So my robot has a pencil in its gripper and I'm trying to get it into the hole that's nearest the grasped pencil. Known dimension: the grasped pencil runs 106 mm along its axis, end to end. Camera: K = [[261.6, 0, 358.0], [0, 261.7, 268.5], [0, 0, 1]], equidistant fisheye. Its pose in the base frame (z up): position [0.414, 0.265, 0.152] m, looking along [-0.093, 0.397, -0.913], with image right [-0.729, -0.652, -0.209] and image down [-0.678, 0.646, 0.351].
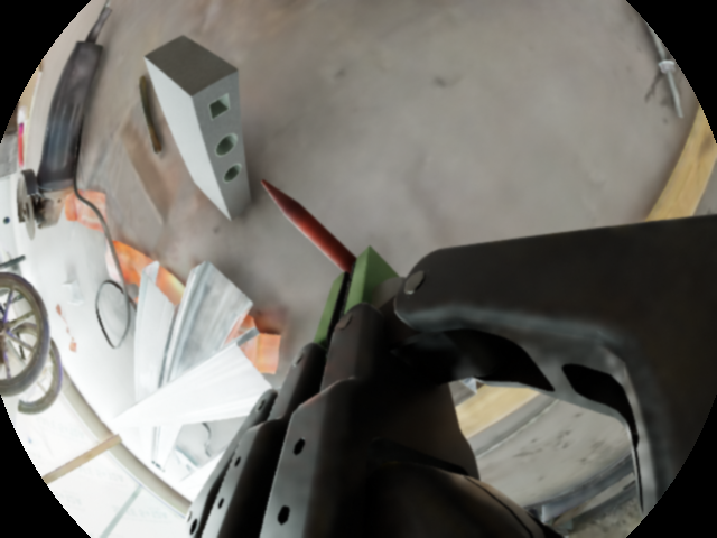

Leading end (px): (261, 180)
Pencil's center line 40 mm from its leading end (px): (336, 251)
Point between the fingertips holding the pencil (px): (373, 283)
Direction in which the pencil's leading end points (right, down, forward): [-0.72, -0.69, -0.10]
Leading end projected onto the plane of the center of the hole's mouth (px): (220, 141)
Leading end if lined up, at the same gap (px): (266, 182)
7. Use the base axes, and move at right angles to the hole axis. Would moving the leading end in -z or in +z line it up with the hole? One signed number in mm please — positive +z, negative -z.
-5.0
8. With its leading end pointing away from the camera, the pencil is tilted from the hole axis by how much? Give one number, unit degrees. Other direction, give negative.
-0.6
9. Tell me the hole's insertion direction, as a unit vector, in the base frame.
[1.00, 0.00, 0.00]
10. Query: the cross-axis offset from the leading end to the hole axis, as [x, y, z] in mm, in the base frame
[0.0, 1.5, -5.0]
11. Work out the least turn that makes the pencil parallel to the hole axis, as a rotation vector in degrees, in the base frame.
[0, 0, 1]
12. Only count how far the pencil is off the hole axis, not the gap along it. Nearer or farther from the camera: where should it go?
farther
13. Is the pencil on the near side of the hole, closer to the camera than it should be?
Yes
